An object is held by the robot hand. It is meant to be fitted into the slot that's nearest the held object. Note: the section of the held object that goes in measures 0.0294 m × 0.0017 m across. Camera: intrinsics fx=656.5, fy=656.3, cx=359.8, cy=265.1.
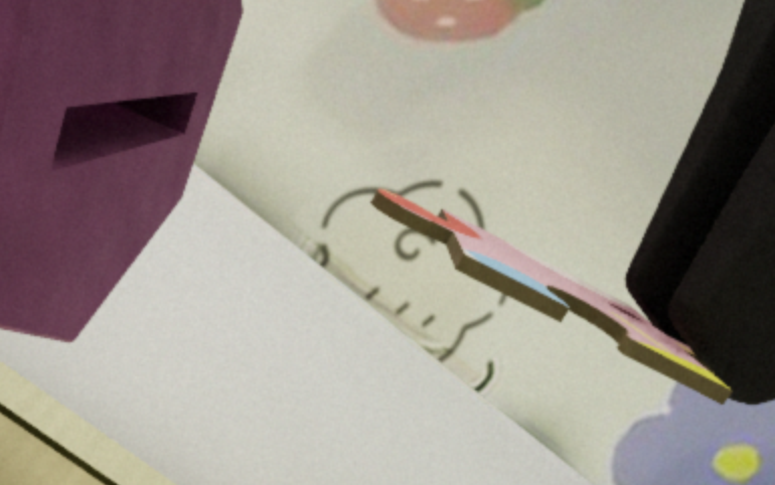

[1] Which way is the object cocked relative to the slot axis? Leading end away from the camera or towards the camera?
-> towards

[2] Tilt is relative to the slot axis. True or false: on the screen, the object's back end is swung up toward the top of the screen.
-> False

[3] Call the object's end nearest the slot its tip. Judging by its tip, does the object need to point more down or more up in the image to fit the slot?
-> down

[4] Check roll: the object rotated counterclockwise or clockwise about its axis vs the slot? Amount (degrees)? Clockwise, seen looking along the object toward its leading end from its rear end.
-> 5° clockwise

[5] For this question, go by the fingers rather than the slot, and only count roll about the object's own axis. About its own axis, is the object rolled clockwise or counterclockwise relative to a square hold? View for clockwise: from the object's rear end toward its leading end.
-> counterclockwise

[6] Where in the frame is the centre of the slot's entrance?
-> [138, 123]

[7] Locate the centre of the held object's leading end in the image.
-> [373, 195]

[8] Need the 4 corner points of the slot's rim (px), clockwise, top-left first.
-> [66, 107], [197, 92], [184, 134], [49, 171]

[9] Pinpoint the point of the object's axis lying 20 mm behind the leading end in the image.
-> [526, 273]

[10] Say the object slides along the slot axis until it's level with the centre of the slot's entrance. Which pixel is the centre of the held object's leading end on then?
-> [149, 98]

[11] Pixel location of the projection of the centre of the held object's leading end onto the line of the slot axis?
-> [362, 220]

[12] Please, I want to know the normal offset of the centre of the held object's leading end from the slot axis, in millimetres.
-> 3.1
